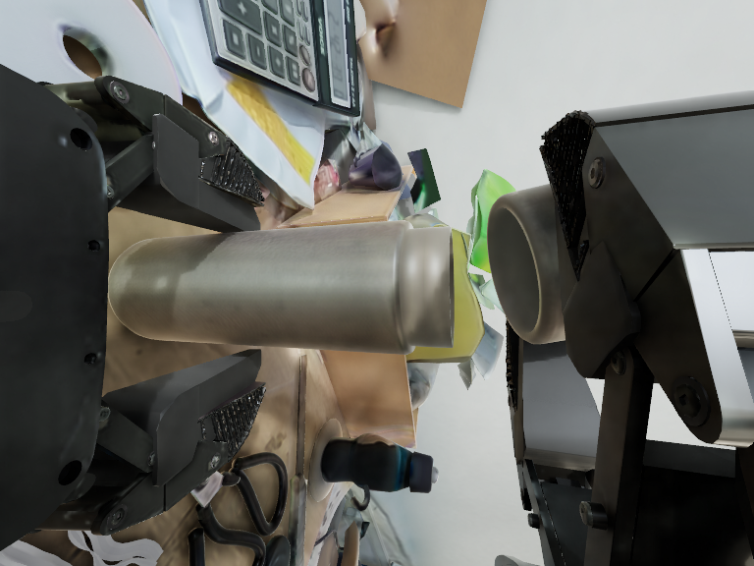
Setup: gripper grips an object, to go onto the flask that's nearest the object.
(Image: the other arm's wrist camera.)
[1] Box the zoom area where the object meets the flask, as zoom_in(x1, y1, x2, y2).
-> zoom_in(380, 150, 620, 390)
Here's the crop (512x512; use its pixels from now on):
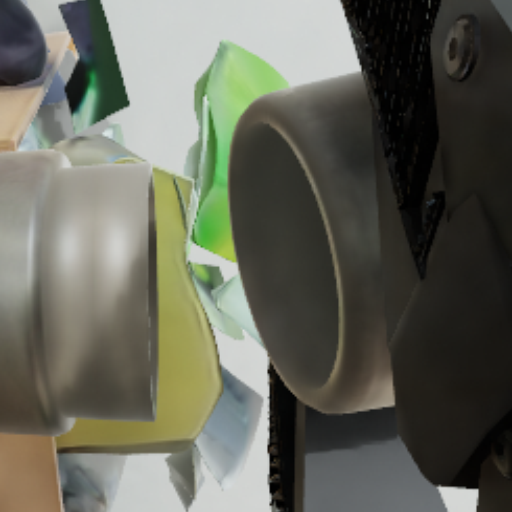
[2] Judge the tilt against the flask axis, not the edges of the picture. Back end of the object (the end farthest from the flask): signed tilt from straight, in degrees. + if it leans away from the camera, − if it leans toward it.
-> 10°
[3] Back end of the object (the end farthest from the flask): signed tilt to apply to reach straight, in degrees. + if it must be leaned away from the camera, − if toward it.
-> -10°
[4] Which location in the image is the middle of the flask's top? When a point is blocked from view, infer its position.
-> [153, 294]
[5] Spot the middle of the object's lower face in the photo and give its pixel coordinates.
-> [275, 256]
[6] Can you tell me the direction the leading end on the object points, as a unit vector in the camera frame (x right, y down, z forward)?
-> [-0.97, 0.20, 0.12]
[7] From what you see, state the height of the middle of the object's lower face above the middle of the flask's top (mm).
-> 23.3 mm
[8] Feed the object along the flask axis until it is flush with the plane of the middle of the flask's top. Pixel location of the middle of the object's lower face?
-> [152, 259]
